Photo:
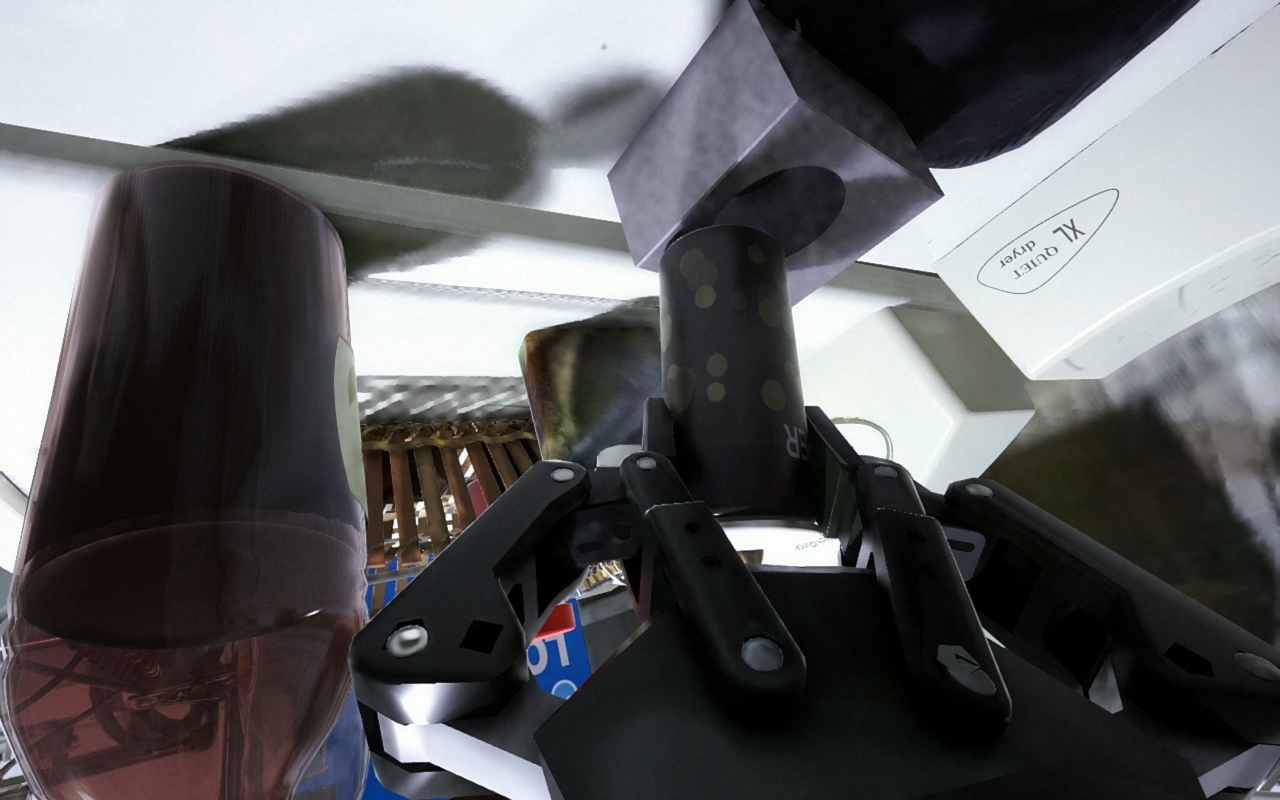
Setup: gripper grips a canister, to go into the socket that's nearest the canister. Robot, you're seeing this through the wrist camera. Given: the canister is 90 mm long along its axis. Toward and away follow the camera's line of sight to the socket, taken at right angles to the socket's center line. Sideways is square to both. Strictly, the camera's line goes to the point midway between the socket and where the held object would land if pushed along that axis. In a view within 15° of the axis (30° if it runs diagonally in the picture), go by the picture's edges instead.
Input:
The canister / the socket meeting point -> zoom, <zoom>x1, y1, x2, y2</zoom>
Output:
<zoom>330, 30, 950, 650</zoom>
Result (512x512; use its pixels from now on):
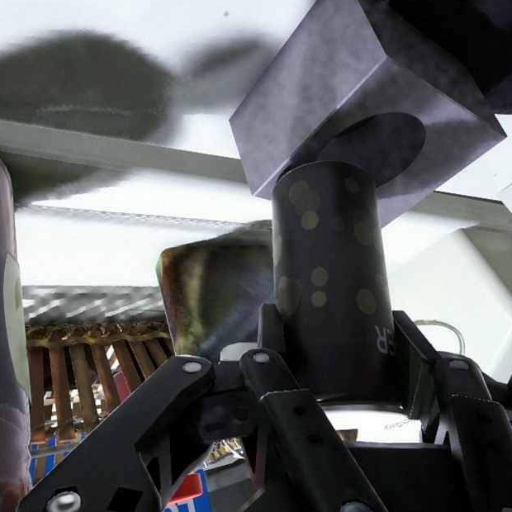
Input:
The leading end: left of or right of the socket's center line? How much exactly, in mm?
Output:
left, 21.1 mm
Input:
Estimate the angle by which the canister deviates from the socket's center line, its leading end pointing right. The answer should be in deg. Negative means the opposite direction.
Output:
+12
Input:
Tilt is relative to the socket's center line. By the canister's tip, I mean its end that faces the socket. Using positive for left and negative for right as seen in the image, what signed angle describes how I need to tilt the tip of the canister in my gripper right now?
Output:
12°
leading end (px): [322, 190]
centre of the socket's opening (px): [368, 158]
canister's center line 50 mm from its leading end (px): [334, 308]
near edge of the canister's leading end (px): [307, 161]
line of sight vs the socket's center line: 56°
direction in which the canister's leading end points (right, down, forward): [-0.04, -0.93, 0.35]
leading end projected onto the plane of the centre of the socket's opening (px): [317, 179]
